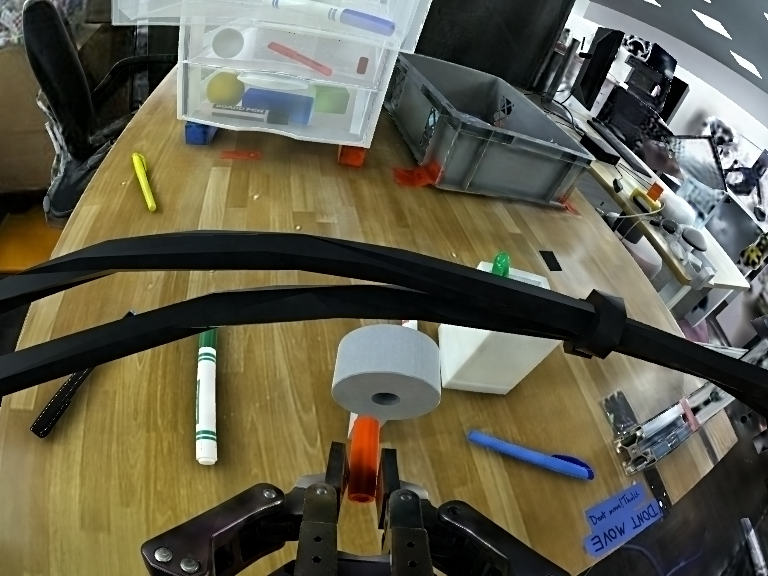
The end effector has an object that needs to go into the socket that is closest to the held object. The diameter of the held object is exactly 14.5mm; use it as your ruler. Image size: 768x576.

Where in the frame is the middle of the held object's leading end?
x=366, y=423
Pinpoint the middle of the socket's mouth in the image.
x=385, y=399
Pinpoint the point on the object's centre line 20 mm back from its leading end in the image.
x=364, y=454
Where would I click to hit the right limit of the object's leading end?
x=379, y=424
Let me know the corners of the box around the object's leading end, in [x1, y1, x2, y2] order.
[353, 416, 379, 430]
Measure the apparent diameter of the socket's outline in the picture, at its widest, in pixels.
29
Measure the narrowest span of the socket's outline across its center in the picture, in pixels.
13
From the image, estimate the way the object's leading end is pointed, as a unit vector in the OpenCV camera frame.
[0.03, -0.57, 0.82]
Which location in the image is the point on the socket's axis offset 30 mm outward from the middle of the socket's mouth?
x=382, y=447
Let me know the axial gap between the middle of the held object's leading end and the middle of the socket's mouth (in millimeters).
16
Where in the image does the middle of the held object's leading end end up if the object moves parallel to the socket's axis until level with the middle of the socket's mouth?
x=369, y=398
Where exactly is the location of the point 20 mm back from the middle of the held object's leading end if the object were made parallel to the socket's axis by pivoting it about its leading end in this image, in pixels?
x=363, y=457
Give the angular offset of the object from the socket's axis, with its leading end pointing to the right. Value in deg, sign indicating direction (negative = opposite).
-1.1
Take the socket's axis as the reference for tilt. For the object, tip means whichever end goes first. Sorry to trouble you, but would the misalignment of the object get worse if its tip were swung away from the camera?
Yes
